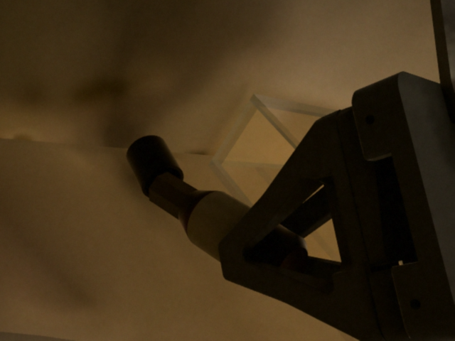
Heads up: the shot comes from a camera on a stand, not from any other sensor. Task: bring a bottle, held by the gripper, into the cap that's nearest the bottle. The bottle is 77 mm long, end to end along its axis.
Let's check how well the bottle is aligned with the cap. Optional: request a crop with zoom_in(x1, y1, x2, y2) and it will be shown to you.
zoom_in(60, 120, 270, 330)
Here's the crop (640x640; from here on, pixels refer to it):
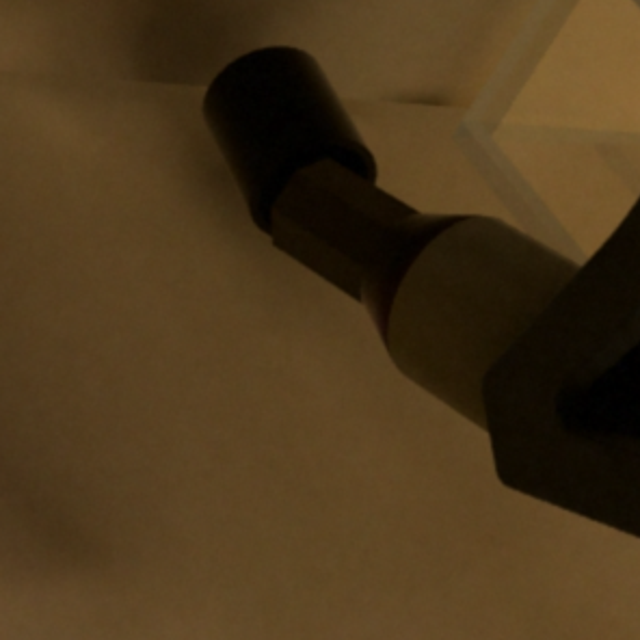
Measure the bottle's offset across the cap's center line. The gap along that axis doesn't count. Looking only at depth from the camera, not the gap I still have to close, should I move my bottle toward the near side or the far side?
Toward the far side.
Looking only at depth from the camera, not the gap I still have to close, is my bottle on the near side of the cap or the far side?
It's on the near side.
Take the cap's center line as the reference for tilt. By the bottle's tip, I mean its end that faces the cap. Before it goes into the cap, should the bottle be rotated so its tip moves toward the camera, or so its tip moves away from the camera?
It should be rotated so its tip moves toward the camera.
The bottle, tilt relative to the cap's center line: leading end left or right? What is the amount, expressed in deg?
left, 21 degrees
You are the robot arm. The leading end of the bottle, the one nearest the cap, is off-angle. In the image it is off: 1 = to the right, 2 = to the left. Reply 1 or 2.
2
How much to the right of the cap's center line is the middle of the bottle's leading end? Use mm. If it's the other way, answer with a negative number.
-1.6
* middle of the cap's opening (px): [314, 189]
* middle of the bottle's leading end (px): [312, 208]
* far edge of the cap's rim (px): [332, 223]
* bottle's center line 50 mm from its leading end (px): [549, 357]
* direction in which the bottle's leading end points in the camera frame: [-0.70, -0.38, 0.61]
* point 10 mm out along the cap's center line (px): [337, 232]
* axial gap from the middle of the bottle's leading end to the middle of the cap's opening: 7.5 mm
